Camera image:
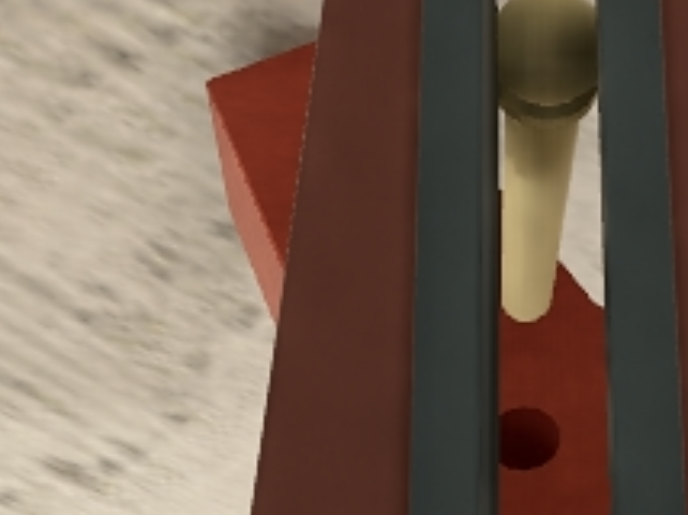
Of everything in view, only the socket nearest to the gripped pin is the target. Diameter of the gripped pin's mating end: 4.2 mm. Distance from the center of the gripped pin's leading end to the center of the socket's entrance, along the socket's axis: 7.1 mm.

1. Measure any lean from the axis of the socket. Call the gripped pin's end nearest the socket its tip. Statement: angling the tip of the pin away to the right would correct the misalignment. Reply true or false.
true
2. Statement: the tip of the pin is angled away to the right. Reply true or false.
false
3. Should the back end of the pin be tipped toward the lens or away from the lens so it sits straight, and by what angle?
Away from the lens, 5°
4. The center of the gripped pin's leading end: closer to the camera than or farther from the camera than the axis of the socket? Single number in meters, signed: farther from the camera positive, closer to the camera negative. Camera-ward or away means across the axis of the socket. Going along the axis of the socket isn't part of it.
+0.006
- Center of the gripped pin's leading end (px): (525, 307)
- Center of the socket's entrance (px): (523, 438)
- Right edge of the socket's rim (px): (561, 435)
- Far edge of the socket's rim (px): (522, 406)
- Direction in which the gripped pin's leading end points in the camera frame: [-0.07, 0.76, 0.65]
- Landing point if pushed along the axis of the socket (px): (528, 371)
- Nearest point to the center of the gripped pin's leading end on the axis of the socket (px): (520, 373)
